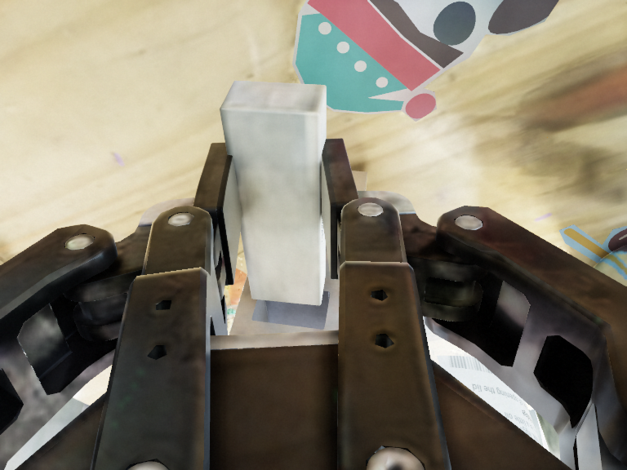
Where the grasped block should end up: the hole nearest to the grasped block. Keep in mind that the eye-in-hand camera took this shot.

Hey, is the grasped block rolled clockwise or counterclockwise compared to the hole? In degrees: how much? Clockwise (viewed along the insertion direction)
Counterclockwise, 2°
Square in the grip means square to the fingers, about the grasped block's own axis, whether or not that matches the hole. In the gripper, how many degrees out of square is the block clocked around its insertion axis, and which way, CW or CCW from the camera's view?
11° CW
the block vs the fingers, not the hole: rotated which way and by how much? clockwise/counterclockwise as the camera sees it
clockwise, 11°
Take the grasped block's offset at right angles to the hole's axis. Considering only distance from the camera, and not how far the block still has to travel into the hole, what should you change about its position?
Move it closer to the camera
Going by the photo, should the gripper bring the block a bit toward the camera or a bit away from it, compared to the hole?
A bit toward the camera, 6 mm.
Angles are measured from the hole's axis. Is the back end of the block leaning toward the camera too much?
No
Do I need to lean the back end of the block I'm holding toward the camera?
Yes.
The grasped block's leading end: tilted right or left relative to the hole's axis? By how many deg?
Left, 1°
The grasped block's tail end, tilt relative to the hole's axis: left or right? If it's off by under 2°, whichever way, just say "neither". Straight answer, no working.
neither
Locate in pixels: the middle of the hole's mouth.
(291, 305)
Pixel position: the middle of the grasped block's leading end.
(289, 286)
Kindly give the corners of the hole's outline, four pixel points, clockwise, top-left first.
(261, 283), (330, 291), (324, 329), (251, 320)
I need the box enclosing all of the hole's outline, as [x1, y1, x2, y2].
[251, 283, 330, 329]
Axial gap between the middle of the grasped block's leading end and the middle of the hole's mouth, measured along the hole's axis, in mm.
3 mm
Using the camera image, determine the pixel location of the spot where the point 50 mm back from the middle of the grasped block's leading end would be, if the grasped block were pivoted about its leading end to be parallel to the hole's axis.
(278, 184)
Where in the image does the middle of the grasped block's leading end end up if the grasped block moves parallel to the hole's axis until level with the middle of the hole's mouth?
(289, 291)
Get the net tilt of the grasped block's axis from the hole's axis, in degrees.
4°
